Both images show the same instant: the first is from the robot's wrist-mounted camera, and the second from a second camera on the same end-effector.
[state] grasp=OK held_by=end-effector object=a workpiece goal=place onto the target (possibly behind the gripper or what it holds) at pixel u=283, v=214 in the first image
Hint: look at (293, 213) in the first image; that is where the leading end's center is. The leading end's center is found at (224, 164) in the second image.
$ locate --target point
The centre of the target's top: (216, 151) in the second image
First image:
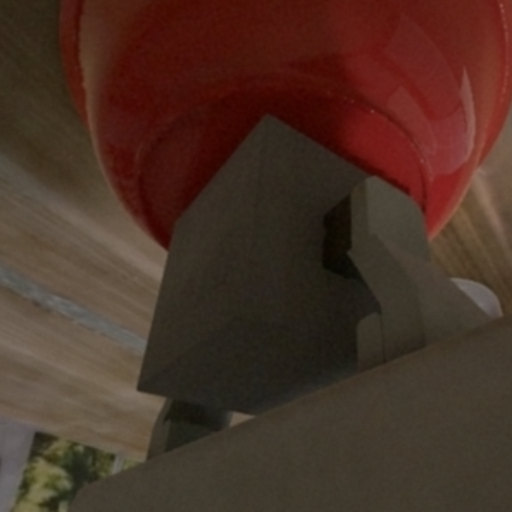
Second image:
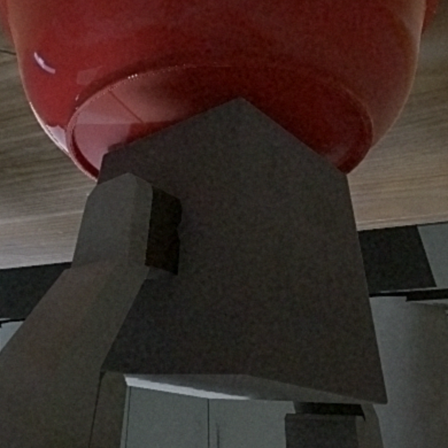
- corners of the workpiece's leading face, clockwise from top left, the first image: (267, 111), (419, 203), (309, 278), (174, 222)
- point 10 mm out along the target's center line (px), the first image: (282, 238)
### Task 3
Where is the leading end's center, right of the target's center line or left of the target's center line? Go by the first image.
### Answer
right
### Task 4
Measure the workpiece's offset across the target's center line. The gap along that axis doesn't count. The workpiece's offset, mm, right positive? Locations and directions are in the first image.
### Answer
2.8 mm
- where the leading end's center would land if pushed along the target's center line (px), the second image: (224, 156)
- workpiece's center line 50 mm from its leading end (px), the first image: (285, 373)
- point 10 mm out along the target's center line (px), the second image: (217, 183)
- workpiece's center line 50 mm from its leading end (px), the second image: (221, 370)
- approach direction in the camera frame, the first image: [0.02, -0.79, 0.62]
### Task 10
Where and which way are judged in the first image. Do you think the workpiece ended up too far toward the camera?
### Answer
Yes
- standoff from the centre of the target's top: 2.5 mm
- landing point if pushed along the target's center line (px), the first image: (293, 207)
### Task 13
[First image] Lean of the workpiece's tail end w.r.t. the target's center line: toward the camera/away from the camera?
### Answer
away
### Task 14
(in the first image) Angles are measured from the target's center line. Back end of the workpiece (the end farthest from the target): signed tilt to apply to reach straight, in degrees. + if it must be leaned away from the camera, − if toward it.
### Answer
-3.3°
